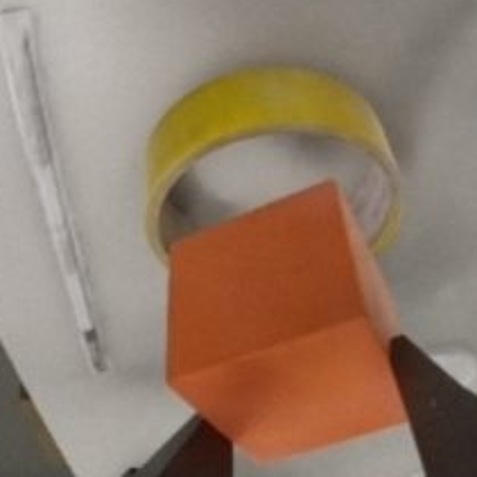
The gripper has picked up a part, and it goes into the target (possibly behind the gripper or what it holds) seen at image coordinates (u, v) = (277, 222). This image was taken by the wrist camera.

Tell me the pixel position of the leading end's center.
(286, 267)

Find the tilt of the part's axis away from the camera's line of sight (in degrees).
47 deg

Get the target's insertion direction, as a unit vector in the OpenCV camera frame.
[-0.11, -0.83, 0.55]

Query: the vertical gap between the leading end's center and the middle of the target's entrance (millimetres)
26.5 mm

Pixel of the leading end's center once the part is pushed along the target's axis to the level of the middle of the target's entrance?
(274, 203)

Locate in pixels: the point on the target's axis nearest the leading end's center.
(287, 285)

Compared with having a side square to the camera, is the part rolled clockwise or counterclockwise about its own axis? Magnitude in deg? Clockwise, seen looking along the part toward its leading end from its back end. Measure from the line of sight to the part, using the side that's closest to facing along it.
counterclockwise, 18 deg

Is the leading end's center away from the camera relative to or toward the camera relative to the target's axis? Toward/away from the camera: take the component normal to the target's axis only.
toward

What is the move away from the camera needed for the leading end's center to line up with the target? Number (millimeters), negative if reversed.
9.5

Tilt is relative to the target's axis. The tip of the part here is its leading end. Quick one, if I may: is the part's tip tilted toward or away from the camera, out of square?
Away

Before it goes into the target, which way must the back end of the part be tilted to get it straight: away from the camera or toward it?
The back end must be tilted 6° away from the camera.

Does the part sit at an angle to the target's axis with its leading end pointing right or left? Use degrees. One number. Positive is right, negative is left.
1
